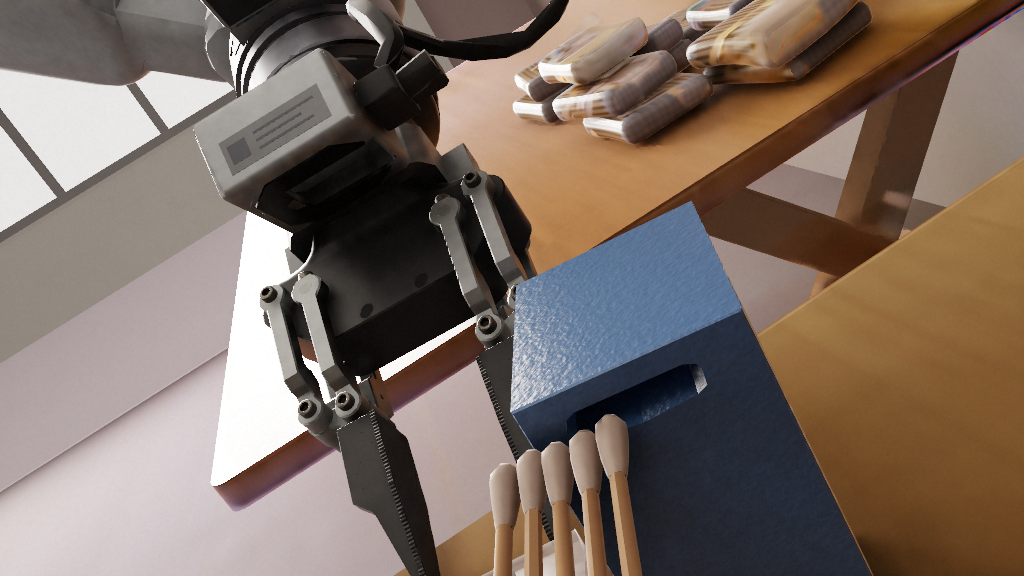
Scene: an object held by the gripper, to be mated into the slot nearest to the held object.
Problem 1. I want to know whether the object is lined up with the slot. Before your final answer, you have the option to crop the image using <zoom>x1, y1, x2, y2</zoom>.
<zoom>360, 56, 880, 576</zoom>
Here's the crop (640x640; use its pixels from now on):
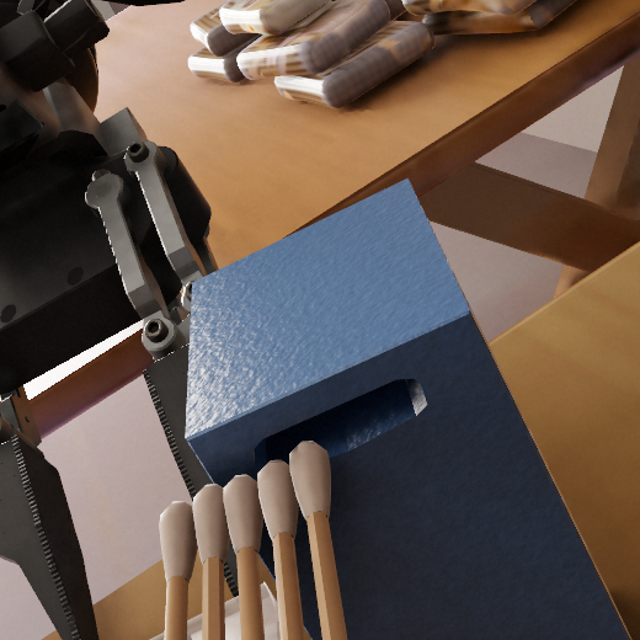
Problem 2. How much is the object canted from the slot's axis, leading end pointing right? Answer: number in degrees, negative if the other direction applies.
0
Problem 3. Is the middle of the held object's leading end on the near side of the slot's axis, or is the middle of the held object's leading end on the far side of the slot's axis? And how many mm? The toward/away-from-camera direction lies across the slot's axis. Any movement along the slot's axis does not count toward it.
3.2 mm to the far side
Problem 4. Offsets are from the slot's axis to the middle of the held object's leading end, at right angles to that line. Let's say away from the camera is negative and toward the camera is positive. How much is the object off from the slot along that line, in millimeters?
-3.2 mm
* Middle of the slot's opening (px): (340, 430)
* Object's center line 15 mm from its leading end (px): (250, 559)
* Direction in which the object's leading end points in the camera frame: [0.02, -0.41, 0.91]
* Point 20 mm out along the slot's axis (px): (360, 534)
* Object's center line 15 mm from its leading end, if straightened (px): (249, 559)
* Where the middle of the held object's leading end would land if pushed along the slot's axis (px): (245, 463)
